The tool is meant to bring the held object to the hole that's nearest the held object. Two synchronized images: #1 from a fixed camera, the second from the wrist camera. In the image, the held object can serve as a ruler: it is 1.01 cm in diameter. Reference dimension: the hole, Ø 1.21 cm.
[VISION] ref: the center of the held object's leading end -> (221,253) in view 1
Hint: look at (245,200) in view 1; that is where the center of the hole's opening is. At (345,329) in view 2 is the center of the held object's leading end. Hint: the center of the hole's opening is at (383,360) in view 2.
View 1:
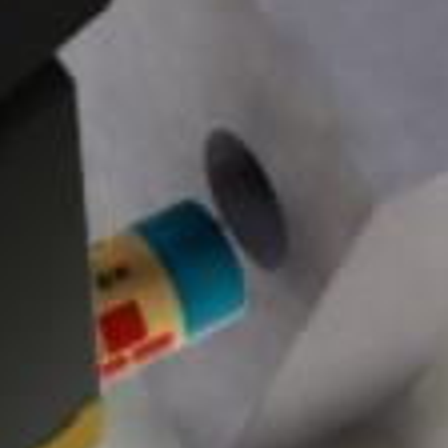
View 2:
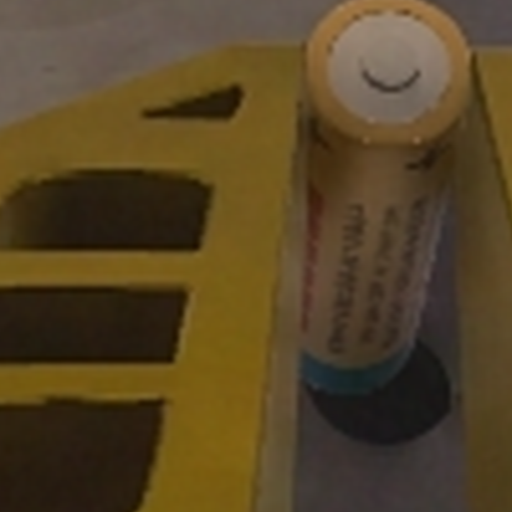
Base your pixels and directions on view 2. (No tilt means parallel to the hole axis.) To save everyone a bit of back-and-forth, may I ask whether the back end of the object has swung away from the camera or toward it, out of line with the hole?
Away

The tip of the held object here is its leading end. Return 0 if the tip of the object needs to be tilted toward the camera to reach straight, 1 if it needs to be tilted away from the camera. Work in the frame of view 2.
1

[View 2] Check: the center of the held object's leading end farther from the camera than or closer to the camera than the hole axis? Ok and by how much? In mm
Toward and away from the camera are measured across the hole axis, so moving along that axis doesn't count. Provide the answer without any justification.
0 mm

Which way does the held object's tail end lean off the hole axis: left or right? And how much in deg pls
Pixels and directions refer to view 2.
Right, 1°

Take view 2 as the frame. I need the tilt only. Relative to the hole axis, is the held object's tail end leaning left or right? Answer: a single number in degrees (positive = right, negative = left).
1
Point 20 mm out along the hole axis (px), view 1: (23,300)
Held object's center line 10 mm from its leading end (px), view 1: (109,307)
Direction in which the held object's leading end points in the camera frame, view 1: [0.83, -0.41, 0.38]
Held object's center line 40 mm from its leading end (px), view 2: (386,83)
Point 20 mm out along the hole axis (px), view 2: (399,272)
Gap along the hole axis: 4 mm
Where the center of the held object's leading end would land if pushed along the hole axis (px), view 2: (343,346)
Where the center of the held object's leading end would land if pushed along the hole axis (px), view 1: (266,232)
